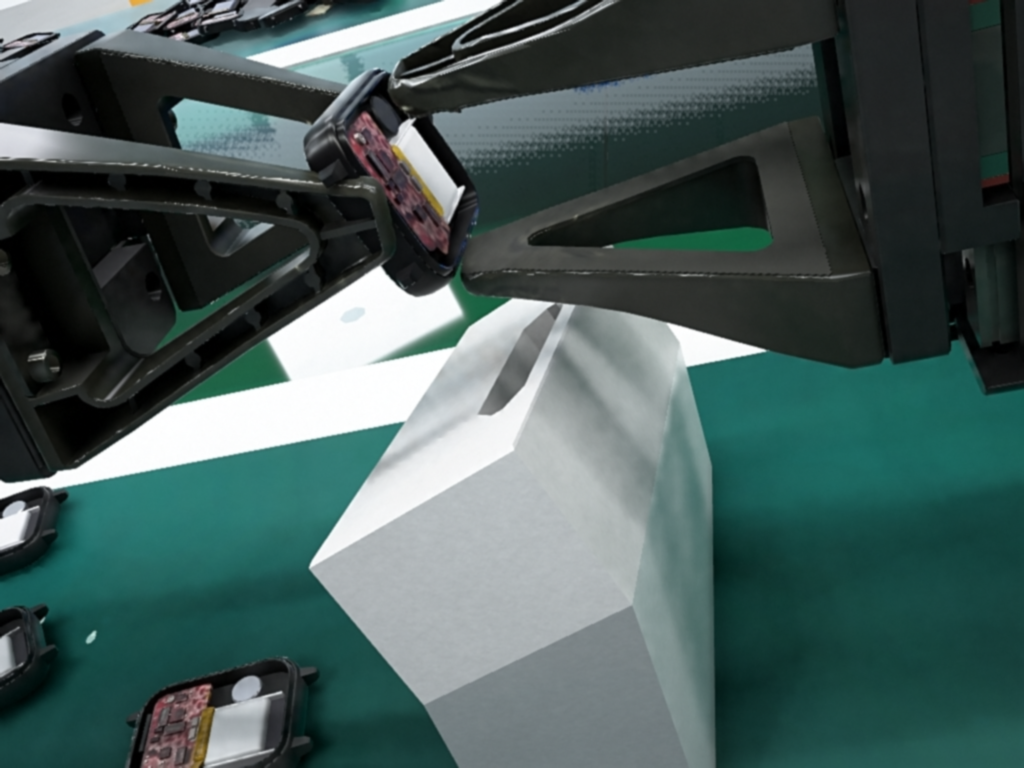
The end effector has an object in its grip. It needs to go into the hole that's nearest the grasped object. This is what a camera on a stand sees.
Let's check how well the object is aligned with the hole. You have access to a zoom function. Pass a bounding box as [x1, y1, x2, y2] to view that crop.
[130, 100, 670, 640]
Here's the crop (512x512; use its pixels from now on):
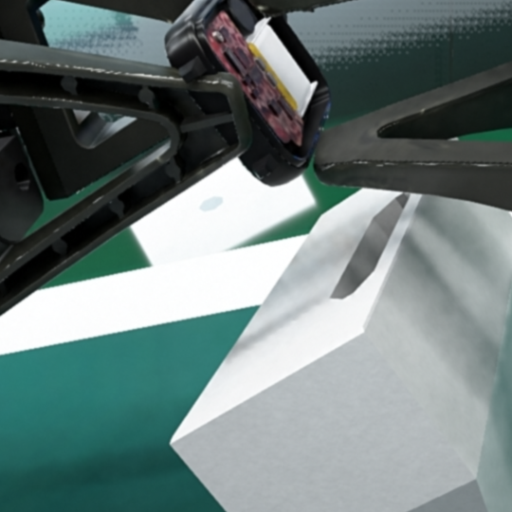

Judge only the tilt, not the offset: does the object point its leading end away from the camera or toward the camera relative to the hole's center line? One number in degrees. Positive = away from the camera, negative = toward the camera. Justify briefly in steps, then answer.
If it were straight, the object would be seen about 85° from end-on
It's seen about 76° from end-on
Its rear end leans 85 - 76 = 9° toward the camera, so its leading end points away from the camera
=> 9

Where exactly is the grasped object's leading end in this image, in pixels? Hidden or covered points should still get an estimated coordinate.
(307, 147)

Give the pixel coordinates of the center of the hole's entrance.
(373, 241)

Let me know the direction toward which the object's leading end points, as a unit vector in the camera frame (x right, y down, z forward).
[0.56, 0.74, 0.37]

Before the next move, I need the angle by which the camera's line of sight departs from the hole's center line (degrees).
78°

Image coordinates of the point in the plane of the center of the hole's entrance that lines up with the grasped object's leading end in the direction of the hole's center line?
(377, 241)
